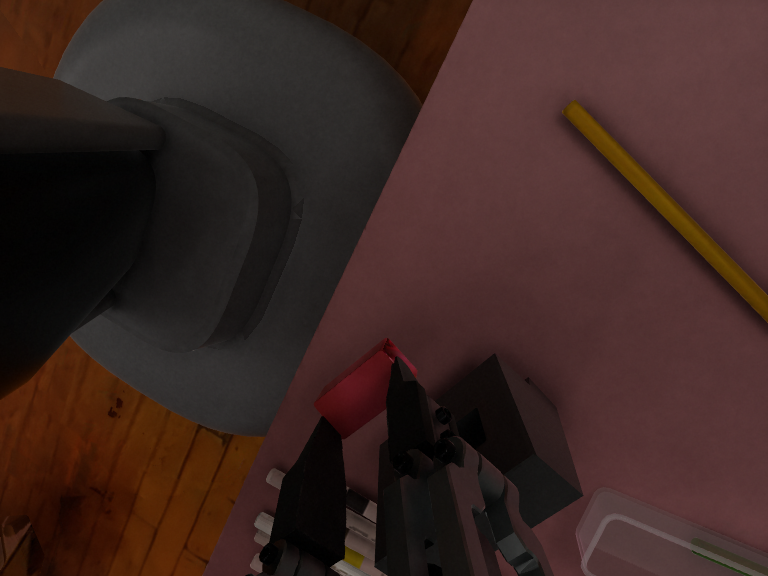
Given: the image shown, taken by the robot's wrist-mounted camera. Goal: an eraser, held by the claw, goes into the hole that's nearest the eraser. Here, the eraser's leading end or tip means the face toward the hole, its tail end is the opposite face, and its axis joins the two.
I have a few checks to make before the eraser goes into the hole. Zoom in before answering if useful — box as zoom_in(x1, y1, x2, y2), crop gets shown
zoom_in(330, 310, 570, 550)
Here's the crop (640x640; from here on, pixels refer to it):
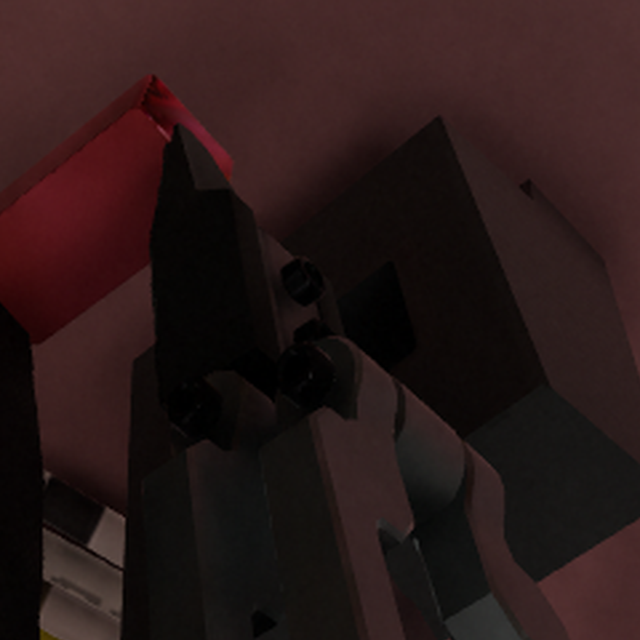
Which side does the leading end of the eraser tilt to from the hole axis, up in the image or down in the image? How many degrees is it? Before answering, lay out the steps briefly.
Leading end at (137, 256)
20 mm back along its center line: (52, 162)
If it were straight, that would be at (42, 180)
The difference has a component of 20.4 px up in the image
At about 6.66 px/mm, that's 20.4 / 6.66 = 3.1 mm
Its tail end leans asin(3.1 / 20) = 9° that way, so its leading end points down in the image
So: Down, 9°
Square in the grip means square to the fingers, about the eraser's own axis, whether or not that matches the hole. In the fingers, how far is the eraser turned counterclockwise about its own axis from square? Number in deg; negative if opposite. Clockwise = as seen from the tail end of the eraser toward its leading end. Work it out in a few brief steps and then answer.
Across its leading end, its midline runs from (46, 324) to (233, 184)
Square in the fingers, that would run from (46, 325) to (234, 183)
So it's rolled about 1° clockwise
So: -1
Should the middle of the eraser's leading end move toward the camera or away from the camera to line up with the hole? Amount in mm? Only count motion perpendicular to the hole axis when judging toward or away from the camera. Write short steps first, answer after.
Leading end at (137, 256), hole at (299, 379)
Gap along the axis ≈ 34.2 mm
Pushed straight in, it lands at (288, 376)
Its miss has a component of 10.6 px away from the camera
Scale that way ≈ 3.55 px/mm
Offset = 10.6 / 3.55 = 3.0 mm
So: Toward, 3.0 mm
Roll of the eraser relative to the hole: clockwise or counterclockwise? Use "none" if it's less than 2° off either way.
none
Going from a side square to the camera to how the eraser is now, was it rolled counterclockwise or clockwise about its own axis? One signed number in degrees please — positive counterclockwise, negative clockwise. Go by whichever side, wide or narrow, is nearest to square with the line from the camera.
-27
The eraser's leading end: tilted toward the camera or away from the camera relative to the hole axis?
Toward
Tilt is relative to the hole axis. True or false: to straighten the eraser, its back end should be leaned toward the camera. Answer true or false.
true
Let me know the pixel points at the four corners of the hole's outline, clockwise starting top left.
(199, 406), (392, 257), (417, 348), (202, 506)
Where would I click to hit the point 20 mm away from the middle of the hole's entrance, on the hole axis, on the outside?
(211, 310)
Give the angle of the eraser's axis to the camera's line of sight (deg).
75°
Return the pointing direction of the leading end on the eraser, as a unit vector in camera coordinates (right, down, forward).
[0.66, 0.75, 0.07]
